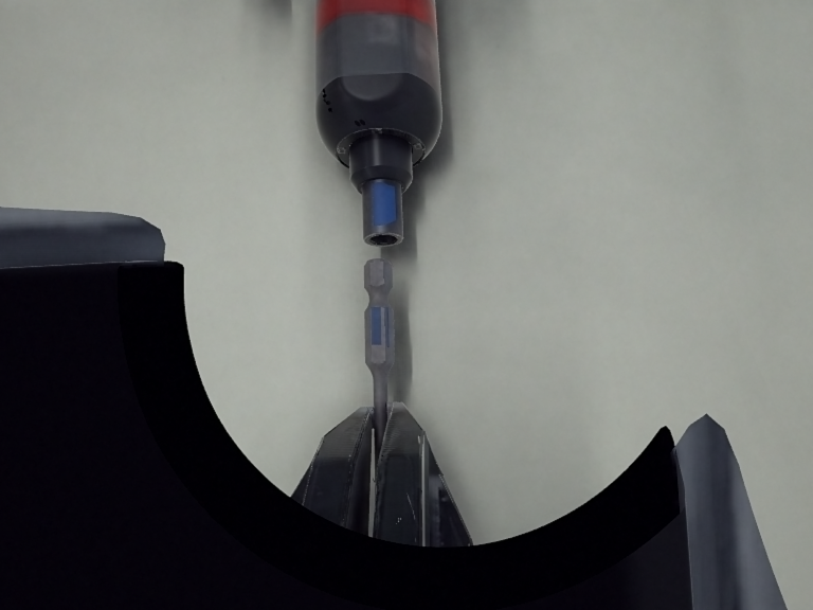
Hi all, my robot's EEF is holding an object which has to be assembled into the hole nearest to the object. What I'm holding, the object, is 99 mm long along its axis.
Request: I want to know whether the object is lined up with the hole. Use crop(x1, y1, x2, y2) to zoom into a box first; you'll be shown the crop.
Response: crop(270, 170, 460, 360)
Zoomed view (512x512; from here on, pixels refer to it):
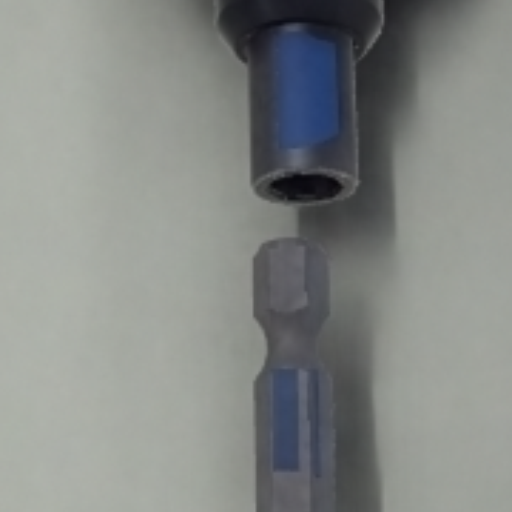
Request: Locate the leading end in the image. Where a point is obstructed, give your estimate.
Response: (290, 245)
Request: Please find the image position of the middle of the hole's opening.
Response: (305, 188)
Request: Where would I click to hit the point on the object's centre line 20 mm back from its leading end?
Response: (294, 459)
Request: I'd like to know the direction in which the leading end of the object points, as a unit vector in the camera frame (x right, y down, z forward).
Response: [-0.03, -0.98, 0.21]
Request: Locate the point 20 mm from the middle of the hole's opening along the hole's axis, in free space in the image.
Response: (312, 394)
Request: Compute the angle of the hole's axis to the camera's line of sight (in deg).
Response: 70°
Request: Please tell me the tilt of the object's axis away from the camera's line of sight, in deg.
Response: 73°
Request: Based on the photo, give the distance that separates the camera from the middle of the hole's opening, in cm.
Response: 13.1 cm
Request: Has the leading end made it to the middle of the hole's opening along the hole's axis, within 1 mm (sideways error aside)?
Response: no
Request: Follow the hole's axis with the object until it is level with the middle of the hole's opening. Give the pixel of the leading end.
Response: (288, 182)
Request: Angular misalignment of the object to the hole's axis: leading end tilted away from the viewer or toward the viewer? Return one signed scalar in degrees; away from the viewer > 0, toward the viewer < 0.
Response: -1
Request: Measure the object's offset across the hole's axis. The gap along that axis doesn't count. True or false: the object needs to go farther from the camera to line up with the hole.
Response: True
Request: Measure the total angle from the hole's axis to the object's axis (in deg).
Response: 1°
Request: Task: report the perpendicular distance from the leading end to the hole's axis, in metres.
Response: 0.0024 m
